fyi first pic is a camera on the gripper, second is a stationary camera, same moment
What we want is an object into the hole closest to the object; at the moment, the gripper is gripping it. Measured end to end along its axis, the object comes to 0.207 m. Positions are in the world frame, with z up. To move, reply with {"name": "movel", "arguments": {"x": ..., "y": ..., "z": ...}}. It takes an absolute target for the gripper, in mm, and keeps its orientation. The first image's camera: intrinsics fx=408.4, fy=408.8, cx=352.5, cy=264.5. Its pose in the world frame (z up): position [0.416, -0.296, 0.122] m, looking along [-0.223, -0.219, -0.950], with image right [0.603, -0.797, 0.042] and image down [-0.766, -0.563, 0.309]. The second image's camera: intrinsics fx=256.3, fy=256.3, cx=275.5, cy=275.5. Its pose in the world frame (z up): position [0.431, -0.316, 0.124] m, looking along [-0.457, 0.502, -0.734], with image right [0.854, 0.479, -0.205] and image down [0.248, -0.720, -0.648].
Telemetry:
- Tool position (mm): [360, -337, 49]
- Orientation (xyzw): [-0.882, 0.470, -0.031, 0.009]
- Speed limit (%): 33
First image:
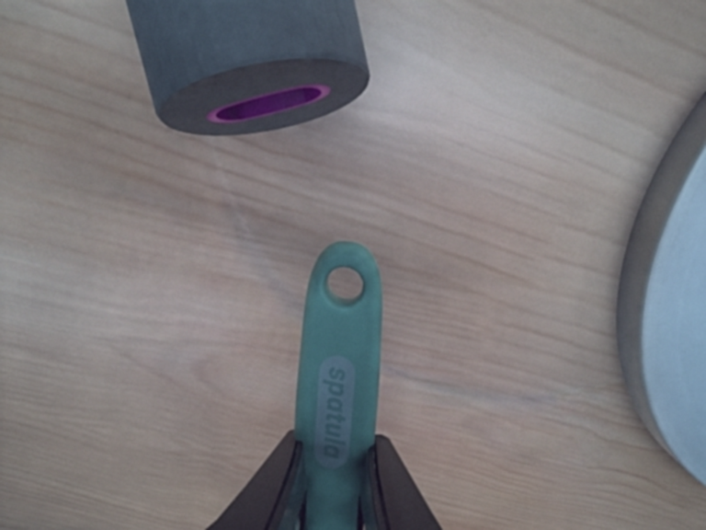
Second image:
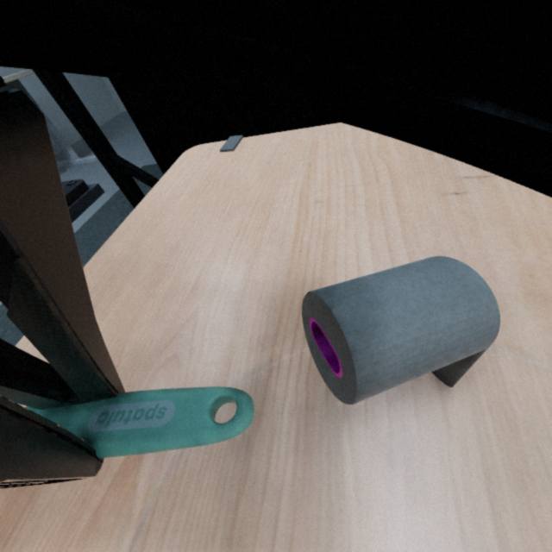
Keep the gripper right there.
{"name": "movel", "arguments": {"x": 360, "y": -337, "z": 49}}
